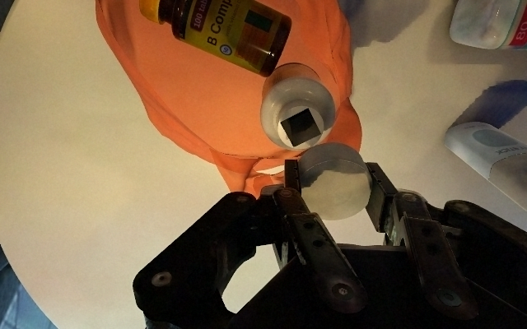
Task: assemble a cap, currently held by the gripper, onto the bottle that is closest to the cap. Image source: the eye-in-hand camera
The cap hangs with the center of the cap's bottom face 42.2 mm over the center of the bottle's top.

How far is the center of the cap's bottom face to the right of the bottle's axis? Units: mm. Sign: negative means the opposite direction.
+8.9
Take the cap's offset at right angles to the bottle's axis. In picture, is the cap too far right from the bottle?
Yes
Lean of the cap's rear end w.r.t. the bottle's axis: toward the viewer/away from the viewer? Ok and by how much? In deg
away, 4 degrees
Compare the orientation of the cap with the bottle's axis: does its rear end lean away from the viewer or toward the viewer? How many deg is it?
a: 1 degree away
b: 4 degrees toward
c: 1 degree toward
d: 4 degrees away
d
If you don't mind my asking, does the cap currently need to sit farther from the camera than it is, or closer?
closer
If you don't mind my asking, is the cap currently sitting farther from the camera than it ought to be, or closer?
farther
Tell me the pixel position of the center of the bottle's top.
(300, 128)
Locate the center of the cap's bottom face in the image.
(329, 171)
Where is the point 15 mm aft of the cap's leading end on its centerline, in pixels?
(333, 188)
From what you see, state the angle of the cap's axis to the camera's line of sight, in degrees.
35 degrees
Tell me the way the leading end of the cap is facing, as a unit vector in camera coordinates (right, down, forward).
[0.06, -0.54, 0.84]
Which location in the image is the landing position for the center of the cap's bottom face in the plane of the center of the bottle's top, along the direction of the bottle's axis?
(318, 141)
